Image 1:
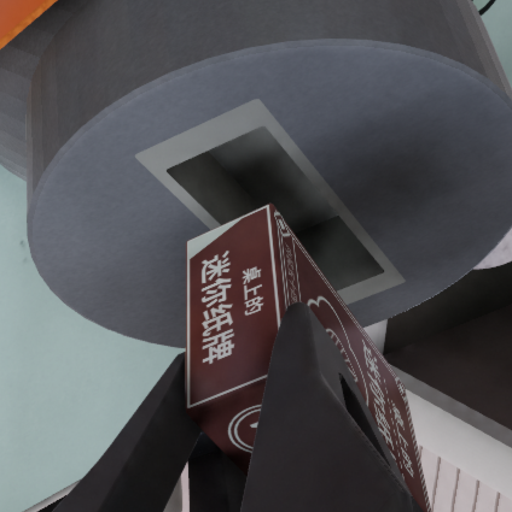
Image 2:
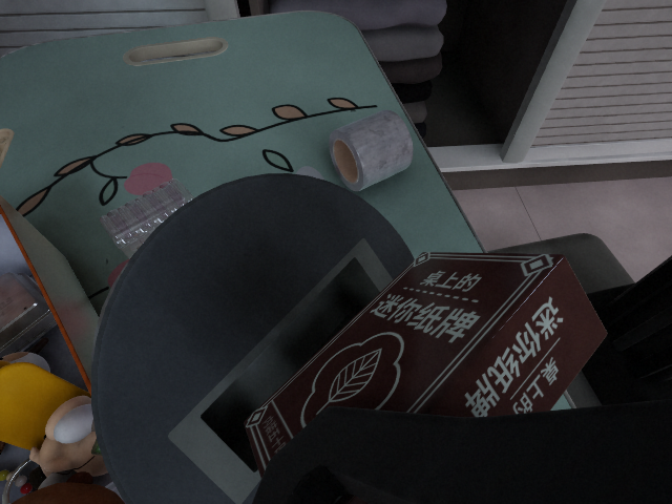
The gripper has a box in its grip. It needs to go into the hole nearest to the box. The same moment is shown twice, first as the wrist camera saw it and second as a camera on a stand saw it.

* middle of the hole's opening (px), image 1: (285, 225)
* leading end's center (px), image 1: (302, 317)
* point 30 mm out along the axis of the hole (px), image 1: (311, 348)
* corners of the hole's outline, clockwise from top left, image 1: (164, 170), (264, 125), (385, 272), (301, 304)
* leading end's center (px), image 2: (362, 355)
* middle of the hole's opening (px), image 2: (310, 351)
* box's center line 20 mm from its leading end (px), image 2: (405, 381)
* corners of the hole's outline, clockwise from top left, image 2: (354, 256), (389, 305), (254, 473), (199, 416)
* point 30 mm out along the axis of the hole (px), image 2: (375, 364)
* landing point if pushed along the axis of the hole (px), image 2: (320, 348)
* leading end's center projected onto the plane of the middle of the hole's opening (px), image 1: (284, 234)

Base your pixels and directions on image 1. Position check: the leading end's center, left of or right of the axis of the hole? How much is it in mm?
0 mm

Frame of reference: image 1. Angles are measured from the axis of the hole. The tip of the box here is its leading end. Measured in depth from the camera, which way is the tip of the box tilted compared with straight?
Away from the camera

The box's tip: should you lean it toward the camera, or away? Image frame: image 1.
toward

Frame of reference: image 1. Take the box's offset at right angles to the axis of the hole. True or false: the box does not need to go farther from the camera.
True

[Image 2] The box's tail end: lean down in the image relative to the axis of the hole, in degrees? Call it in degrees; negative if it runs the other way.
11

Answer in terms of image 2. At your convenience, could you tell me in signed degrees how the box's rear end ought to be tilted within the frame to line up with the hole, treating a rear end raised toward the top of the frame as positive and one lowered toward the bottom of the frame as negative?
+11°
